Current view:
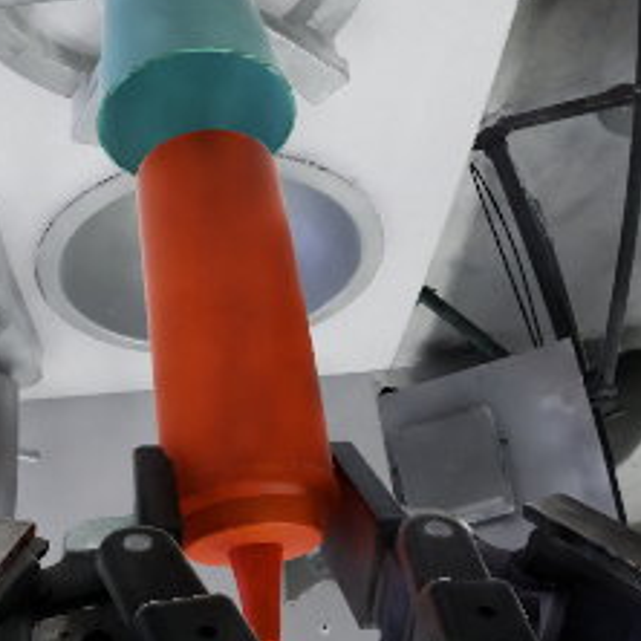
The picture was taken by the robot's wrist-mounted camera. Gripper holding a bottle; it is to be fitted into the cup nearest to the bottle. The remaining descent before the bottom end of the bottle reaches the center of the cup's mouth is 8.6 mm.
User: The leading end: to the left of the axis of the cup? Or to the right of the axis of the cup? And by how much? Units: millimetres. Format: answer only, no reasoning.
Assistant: 0.2 mm right
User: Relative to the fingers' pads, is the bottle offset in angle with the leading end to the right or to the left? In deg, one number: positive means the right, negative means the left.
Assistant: -1
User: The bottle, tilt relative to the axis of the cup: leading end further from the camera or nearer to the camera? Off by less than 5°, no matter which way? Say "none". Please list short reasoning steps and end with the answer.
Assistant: If it were straight, the bottle would be seen about 50° from end-on
It's seen about 48° from end-on
Its rear end leans 50 - 48 = 2° nearer to the camera, so its leading end points further from the camera
Answer: none
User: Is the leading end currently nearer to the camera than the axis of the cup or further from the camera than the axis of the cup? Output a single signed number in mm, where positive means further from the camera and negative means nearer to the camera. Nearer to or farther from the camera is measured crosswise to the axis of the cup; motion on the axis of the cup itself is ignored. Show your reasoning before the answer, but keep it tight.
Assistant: Leading end at x=206, y=177, cup at x=197, y=123
Gap along the axis ≈ 8.6 mm
Pushed straight in, it lands at x=202, y=151
Its miss has a component of 28.6 px further from the camera
Scale that way ≈ 2.73 px/mm
Offset = 28.6 / 2.73 = 10.5 mm
Answer: +10.5
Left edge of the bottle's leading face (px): x=135, y=187
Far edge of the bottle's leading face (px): x=212, y=221
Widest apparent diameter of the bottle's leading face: 143 px
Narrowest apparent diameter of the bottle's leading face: 95 px
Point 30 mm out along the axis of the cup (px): x=211, y=221
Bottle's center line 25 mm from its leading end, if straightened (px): x=218, y=261
